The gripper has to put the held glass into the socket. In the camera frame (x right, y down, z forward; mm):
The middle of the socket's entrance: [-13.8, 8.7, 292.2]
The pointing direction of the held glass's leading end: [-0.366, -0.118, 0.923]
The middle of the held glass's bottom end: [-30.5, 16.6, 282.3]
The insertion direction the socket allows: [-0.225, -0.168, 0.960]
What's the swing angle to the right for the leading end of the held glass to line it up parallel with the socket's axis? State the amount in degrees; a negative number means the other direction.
+8
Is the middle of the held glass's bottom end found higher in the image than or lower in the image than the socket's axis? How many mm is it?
lower, 6.0 mm
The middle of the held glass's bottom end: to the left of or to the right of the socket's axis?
left
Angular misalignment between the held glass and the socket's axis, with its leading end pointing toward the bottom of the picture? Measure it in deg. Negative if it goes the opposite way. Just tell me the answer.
+2
